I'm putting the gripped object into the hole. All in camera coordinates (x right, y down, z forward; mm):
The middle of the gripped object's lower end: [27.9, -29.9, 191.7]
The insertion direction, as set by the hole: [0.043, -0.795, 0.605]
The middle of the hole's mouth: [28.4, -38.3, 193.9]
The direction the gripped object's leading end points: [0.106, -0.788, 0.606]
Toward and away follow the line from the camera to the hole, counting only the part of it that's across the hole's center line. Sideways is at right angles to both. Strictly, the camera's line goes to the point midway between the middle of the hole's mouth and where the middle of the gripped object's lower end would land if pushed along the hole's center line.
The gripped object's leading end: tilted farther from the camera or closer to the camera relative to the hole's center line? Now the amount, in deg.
Farther, 1°

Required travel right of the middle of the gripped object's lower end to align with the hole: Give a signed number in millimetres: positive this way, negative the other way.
0.7

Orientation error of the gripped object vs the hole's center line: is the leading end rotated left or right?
Right

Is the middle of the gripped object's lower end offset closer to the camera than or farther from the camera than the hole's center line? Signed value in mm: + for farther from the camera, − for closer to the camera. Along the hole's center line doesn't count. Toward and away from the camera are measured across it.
3.2
